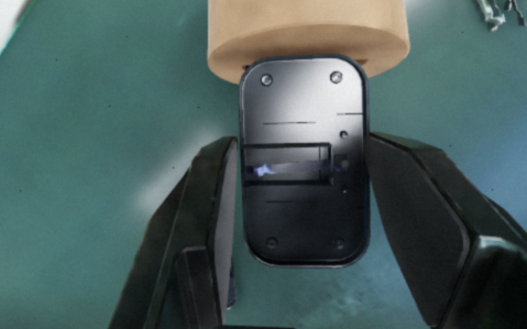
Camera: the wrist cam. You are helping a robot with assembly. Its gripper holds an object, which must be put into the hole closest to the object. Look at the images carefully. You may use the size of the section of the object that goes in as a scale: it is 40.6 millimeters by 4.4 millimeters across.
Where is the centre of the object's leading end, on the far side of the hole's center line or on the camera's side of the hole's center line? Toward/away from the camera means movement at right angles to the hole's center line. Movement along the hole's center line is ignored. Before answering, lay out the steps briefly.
Leading end at [300, 55], hole at [302, 66]
Gap along the axis ≈ 1.8 mm
Pushed straight in, it lands at [300, 50]
Its miss has a component of 15.9 px towards the camera
Scale that way ≈ 0.98 px/mm
Offset = 15.9 / 0.98 = 16.2 mm
Answer: camera's side

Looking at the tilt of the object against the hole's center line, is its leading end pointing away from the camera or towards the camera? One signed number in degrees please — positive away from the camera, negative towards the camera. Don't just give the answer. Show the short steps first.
If it were straight, the object would be seen about 70° from end-on
It's seen about 86° from end-on
Its rear end leans 86 - 70 = 16° away from the camera, so its leading end points towards the camera
Answer: -16

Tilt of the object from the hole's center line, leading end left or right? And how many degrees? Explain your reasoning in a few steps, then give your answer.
Leading end at [300, 55]
50 mm back along its center line: [304, 208]
If it were straight, that would be at [308, 221]
The difference has a component of 3.7 px left
At about 3.33 px/mm, that's 3.7 / 3.33 = 1.1 mm
Its rear end leans asin(1.1 / 50) = 1° that way, so its leading end points right
Answer: right, 1°

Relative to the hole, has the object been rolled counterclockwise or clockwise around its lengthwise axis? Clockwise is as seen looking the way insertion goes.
clockwise
